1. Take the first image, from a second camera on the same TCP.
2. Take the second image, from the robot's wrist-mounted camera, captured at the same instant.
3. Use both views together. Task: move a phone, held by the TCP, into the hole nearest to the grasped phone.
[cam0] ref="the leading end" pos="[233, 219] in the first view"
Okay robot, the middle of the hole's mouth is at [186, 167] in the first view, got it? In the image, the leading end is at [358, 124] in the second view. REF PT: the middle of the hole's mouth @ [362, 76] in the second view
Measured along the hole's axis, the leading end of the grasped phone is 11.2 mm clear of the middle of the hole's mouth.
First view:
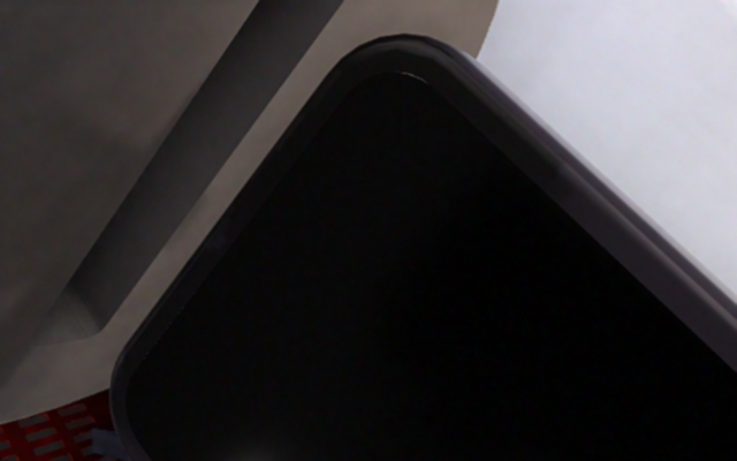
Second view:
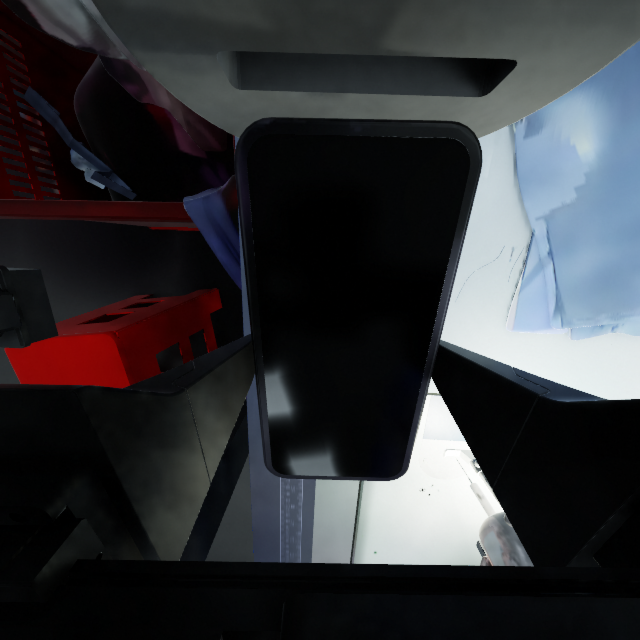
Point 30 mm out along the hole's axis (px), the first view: [298, 316]
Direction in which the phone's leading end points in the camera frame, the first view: [-0.67, -0.70, 0.26]
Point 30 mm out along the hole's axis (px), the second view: [354, 188]
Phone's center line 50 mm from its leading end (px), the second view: [348, 279]
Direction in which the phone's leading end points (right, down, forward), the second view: [0.02, -0.93, -0.37]
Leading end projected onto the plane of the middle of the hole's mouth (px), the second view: [361, 80]
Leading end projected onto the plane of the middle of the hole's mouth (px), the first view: [194, 167]
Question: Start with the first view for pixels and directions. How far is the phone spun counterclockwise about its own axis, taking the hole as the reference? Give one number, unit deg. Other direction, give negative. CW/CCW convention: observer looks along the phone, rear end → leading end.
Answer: -1
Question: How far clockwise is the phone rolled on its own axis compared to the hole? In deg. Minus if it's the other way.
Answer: 1
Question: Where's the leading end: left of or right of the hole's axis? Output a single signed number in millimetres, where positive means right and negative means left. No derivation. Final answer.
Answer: 1.0
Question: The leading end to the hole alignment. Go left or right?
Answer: Left
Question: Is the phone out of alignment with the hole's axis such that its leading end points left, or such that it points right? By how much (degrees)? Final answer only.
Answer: Left, 4°
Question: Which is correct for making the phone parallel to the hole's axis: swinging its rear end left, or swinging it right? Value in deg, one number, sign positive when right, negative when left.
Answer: -4
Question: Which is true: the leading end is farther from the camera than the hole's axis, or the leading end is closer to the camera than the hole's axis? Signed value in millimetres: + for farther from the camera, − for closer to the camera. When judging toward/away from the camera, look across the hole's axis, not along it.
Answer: 1.4
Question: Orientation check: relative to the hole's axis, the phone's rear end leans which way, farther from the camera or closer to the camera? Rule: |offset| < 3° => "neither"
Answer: Farther
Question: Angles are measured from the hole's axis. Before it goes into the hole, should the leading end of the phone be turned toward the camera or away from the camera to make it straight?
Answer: away
